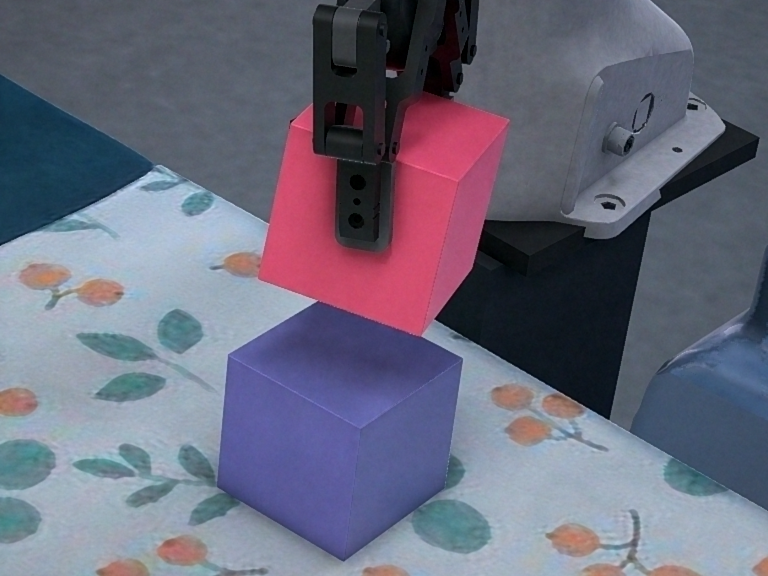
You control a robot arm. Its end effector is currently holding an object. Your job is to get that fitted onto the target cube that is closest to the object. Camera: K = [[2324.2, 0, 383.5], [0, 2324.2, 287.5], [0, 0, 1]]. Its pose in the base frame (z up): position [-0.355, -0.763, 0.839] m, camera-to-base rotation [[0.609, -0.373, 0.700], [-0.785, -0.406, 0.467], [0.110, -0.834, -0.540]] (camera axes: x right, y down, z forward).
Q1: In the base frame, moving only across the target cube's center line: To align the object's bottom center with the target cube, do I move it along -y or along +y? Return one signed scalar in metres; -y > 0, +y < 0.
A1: -0.0033

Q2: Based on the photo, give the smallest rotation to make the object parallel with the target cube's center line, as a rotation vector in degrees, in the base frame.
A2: [-2, -7, 0]

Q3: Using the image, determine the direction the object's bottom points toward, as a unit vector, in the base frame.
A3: [-0.12, 0.03, -0.99]

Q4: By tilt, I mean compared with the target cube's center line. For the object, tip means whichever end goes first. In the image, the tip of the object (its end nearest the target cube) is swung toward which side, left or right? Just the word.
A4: left

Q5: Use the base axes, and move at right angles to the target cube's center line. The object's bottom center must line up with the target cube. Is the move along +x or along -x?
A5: -x

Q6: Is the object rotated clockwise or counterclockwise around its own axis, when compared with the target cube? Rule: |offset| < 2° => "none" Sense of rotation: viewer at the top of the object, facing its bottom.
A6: counterclockwise

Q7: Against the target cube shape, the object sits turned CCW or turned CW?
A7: CCW

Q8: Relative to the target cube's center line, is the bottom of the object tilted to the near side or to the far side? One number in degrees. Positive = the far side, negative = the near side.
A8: -5

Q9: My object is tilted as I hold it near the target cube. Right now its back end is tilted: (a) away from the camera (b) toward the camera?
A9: a

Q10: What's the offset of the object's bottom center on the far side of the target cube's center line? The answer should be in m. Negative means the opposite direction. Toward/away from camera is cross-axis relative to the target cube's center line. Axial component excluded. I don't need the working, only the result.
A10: +0.0003

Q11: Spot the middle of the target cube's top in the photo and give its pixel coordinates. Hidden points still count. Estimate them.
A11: (346, 355)

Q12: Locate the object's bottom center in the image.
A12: (367, 274)

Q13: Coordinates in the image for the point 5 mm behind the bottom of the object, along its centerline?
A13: (369, 263)

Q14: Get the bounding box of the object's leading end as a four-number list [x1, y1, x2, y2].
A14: [256, 215, 472, 337]

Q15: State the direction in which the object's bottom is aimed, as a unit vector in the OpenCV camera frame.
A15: [-0.20, 0.86, 0.47]

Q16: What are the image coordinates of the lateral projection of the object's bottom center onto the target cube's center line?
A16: (356, 273)

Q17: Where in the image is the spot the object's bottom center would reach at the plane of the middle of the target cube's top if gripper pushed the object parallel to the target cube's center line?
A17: (356, 356)
